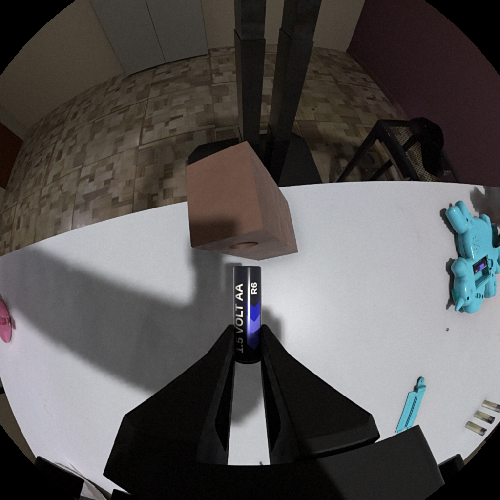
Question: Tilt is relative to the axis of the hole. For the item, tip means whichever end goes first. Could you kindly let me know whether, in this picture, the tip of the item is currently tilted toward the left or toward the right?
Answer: The tip is tilted toward the right.

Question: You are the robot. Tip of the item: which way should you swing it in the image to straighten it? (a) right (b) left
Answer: b

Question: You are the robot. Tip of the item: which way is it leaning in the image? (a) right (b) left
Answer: a
